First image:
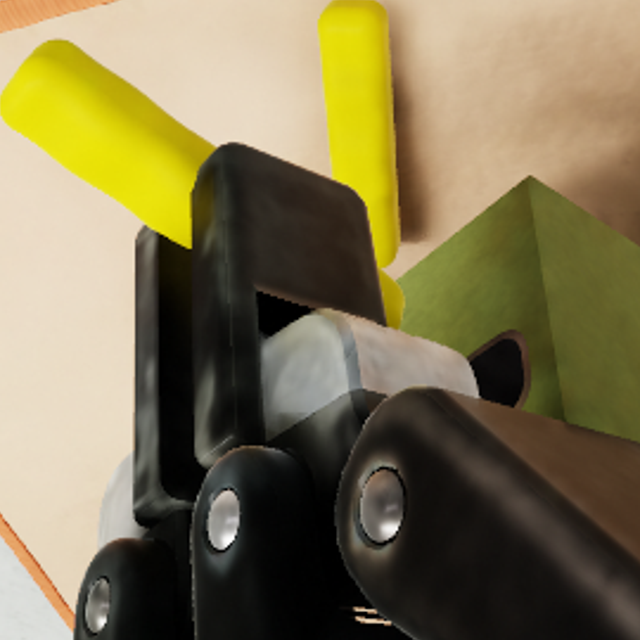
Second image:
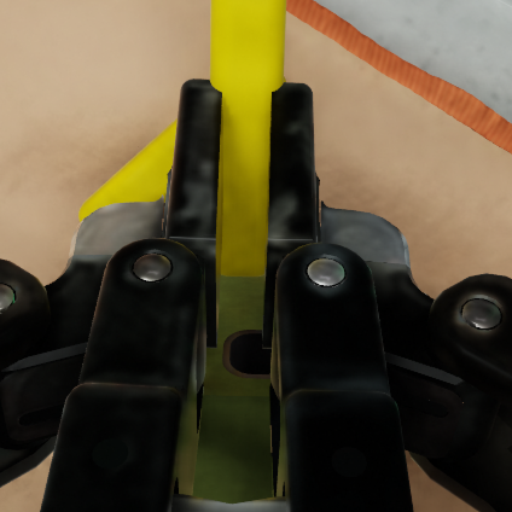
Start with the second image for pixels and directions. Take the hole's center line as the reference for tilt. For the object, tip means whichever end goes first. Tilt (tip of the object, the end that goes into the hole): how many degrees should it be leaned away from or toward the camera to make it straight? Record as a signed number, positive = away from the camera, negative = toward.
10°

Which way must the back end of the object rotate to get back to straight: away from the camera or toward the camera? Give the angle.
Toward the camera, 10°

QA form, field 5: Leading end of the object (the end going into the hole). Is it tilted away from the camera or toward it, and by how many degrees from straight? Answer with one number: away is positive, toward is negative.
-10°

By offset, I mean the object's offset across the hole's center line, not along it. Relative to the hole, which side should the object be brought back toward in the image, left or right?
Right

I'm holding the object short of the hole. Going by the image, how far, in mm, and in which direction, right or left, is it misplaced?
4 mm, left

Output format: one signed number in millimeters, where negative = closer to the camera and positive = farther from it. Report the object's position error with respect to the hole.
4

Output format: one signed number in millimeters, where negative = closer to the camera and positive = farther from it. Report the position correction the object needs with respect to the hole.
-4
